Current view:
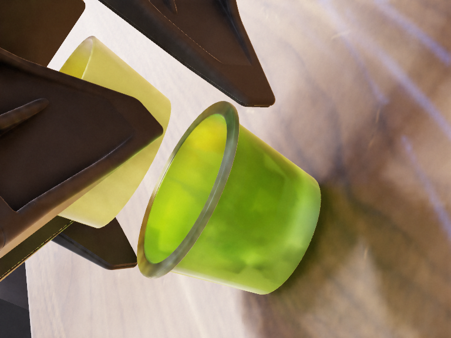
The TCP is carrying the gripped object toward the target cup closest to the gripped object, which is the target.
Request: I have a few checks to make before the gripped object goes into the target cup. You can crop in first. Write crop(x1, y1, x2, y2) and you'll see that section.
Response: crop(80, 50, 350, 320)
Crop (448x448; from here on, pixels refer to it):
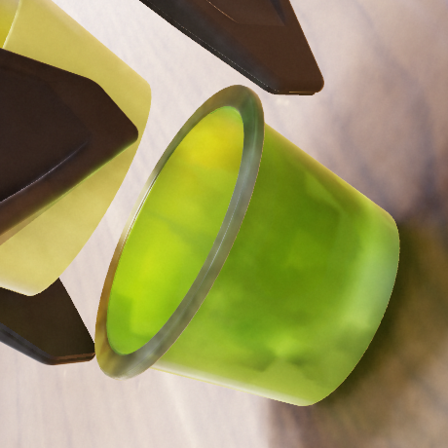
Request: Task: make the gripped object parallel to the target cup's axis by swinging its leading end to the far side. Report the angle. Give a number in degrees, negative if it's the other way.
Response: 1
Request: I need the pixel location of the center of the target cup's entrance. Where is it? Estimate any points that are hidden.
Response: (171, 228)
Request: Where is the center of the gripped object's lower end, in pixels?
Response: (86, 187)
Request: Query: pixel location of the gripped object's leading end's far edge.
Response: (61, 176)
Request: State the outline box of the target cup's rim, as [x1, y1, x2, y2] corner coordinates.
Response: [106, 106, 241, 352]
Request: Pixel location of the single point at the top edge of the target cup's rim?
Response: (228, 106)
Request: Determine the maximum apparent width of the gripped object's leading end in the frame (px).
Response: 248
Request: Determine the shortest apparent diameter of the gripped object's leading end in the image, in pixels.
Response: 58
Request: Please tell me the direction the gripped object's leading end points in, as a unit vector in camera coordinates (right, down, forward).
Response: [0.83, 0.47, 0.30]
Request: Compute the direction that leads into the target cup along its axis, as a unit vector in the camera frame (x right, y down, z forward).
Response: [0.85, 0.41, 0.32]
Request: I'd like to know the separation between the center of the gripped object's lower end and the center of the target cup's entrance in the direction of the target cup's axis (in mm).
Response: 17.0
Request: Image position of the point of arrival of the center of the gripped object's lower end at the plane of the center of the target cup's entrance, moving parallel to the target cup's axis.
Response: (170, 227)
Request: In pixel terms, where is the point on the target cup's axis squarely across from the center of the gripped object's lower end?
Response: (86, 188)
